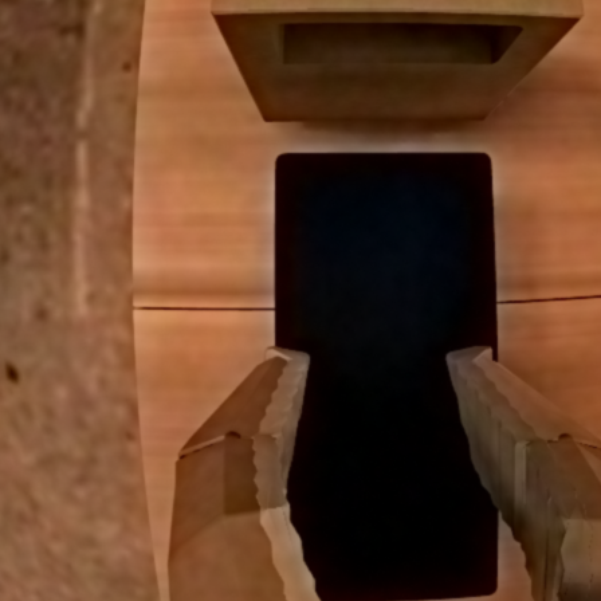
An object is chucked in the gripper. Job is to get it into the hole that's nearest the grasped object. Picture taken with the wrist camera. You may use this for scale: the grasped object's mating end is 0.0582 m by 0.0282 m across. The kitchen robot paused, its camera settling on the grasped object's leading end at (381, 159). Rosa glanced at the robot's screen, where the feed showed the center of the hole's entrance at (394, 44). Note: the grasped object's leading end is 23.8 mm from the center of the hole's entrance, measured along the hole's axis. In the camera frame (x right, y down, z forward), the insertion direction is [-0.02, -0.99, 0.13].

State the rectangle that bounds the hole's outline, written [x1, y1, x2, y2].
[268, 23, 525, 64]
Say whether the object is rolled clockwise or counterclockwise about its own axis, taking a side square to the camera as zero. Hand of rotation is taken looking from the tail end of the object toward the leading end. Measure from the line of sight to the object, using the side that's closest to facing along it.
Clockwise
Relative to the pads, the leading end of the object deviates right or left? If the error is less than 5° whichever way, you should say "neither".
neither
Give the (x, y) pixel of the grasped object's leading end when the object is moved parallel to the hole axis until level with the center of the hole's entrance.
(380, 78)
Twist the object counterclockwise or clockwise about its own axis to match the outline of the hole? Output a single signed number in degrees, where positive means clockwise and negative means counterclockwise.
1
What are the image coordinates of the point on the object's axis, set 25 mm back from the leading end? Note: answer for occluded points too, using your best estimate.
(383, 248)
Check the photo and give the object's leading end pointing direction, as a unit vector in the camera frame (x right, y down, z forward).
[-0.02, -0.99, 0.14]
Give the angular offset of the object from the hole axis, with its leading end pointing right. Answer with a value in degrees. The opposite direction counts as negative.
0
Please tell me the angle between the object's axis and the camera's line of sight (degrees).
80
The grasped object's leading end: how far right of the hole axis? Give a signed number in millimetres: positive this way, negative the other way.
-3.9
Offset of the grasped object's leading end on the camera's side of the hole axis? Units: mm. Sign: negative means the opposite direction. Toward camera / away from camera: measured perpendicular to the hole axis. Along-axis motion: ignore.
-28.9
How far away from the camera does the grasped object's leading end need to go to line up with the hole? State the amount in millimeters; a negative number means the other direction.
-28.9
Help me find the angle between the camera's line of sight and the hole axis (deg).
70
